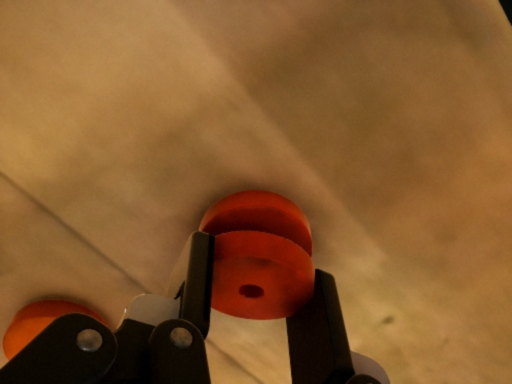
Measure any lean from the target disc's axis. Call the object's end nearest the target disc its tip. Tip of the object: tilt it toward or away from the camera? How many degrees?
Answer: Away, 16.0°

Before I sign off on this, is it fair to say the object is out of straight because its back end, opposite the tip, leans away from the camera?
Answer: Yes

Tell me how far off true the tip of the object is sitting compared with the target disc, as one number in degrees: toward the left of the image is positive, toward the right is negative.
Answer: -6.9°

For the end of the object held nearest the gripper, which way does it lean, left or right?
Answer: left

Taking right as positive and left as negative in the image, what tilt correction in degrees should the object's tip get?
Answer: -6.9°
